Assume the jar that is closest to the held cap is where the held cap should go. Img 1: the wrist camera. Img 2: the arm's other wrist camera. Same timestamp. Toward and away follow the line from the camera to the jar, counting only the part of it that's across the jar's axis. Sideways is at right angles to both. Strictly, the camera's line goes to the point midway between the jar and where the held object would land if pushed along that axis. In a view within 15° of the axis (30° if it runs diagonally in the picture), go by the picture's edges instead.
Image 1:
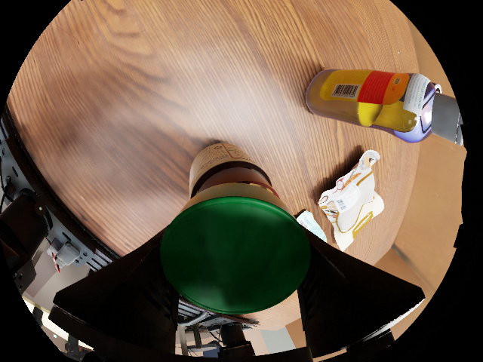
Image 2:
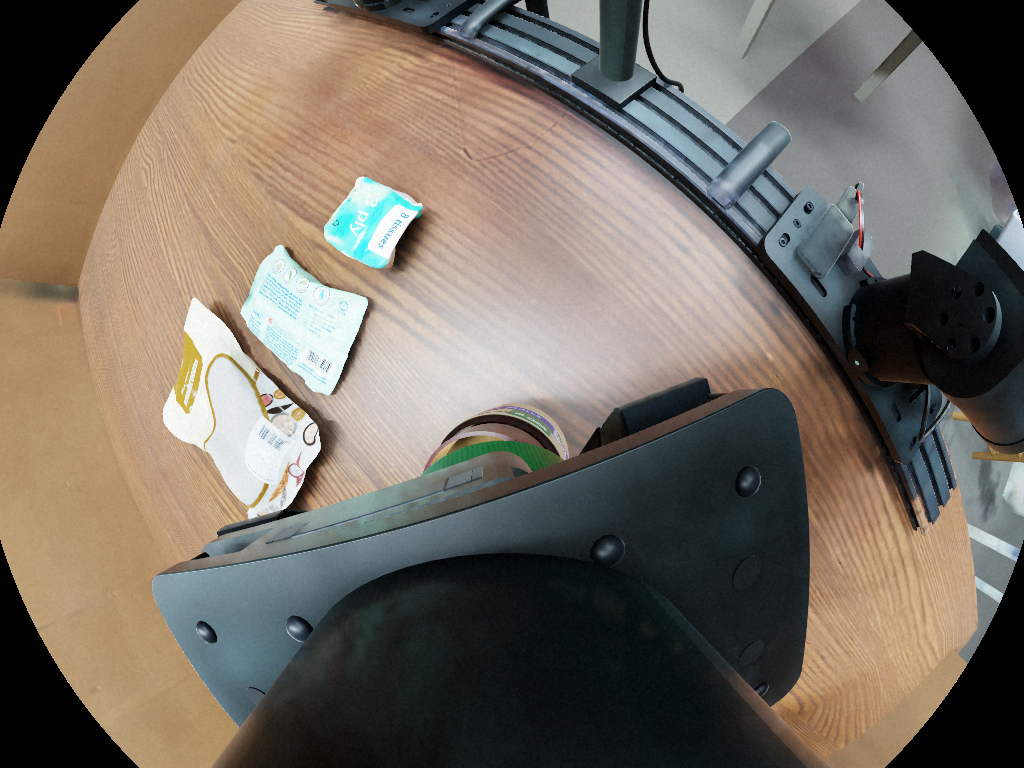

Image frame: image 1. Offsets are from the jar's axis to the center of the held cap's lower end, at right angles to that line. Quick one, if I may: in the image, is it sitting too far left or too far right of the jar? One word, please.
left
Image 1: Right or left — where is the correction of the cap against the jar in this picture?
Right
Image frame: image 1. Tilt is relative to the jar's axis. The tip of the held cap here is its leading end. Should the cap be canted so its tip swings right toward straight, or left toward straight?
Left
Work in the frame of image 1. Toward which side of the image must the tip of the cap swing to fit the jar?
Left
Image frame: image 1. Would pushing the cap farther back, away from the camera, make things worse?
No
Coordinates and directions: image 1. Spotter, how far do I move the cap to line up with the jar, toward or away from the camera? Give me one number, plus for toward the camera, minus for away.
-6.5 mm
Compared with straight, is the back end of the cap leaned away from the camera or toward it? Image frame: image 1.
Toward the camera
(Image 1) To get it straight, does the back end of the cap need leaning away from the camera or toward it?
Away from the camera
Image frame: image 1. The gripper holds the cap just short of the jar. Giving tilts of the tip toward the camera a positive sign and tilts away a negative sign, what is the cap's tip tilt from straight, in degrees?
-20°
